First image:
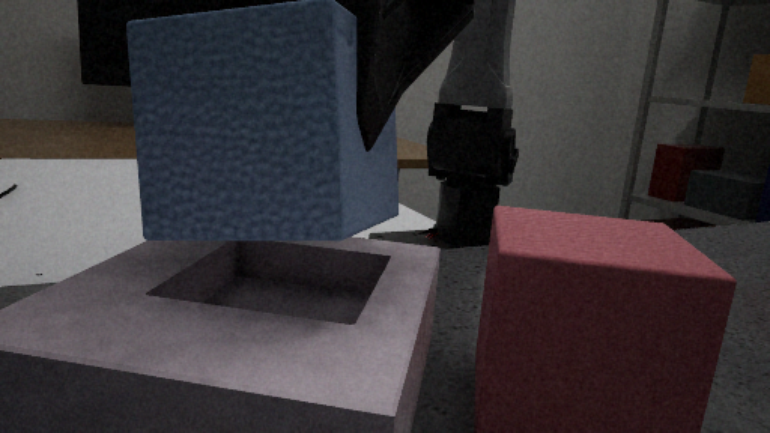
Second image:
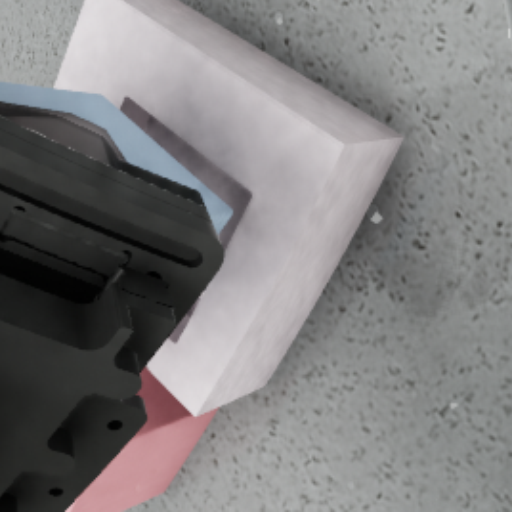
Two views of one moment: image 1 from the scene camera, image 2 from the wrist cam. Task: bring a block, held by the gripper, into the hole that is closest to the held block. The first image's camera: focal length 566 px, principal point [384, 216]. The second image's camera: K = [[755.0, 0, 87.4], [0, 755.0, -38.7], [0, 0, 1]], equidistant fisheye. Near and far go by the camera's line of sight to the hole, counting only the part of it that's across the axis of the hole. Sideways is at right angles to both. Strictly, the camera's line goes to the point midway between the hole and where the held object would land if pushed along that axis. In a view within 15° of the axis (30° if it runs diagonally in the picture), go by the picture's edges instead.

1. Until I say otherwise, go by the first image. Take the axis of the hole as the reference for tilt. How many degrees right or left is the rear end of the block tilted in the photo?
5° left.
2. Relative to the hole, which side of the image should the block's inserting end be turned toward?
Left
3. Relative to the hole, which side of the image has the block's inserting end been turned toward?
Right
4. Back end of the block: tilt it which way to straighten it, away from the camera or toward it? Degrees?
Toward the camera, 9°
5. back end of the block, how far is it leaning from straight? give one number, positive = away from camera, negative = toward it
+9°
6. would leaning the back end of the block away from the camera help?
no
